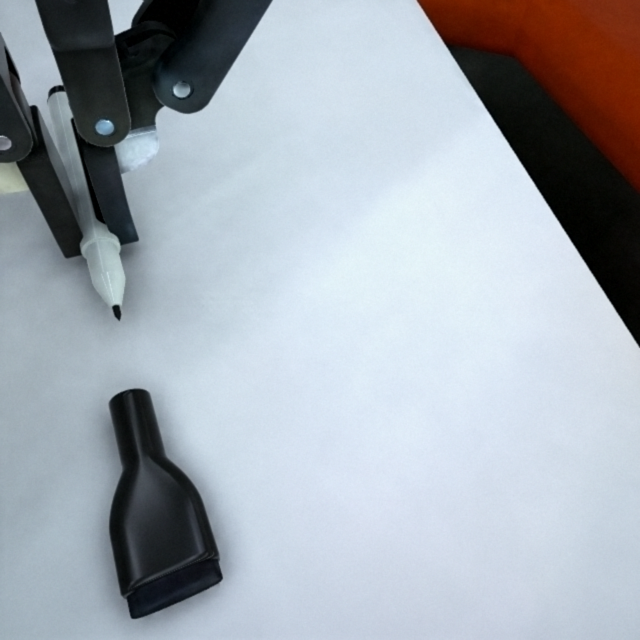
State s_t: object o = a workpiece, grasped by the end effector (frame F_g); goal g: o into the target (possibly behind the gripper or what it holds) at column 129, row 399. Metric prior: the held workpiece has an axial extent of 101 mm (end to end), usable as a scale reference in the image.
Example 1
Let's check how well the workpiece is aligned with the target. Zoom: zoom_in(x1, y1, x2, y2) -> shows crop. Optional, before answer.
zoom_in(20, 220, 270, 470)
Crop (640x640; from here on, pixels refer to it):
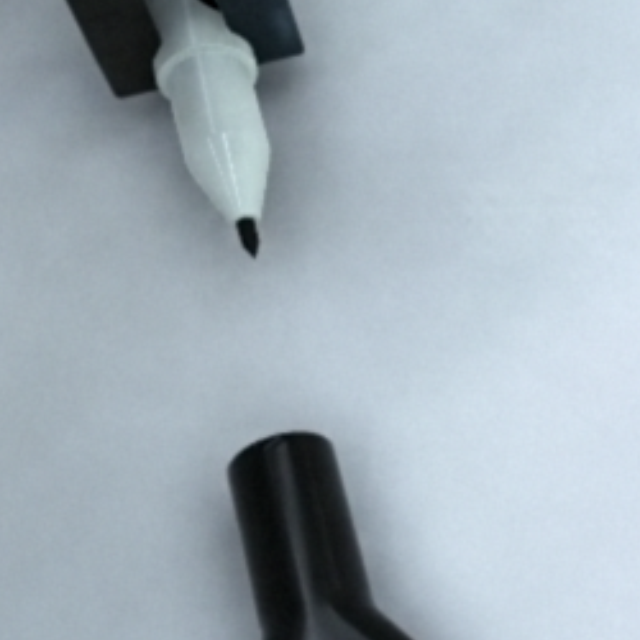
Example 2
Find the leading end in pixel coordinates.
(255,259)
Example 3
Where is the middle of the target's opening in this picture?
(280,458)
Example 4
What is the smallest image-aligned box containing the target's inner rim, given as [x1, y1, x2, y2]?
[233, 433, 326, 482]
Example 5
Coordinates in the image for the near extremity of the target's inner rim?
(274,436)
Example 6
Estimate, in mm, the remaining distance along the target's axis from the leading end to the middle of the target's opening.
21.9 mm
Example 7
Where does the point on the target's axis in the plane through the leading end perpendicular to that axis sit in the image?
(238,282)
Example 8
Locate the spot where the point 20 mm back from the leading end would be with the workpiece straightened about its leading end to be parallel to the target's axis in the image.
(220,122)
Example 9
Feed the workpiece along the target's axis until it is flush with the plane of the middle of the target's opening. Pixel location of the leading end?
(299,436)
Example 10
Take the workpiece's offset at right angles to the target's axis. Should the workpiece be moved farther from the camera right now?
Yes
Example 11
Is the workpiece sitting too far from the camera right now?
No
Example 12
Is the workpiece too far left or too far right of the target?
right
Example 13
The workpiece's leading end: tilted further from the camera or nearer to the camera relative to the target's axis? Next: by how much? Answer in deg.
3.0 degrees further
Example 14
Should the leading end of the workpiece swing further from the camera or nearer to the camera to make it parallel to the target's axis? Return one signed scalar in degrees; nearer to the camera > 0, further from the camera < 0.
3.0
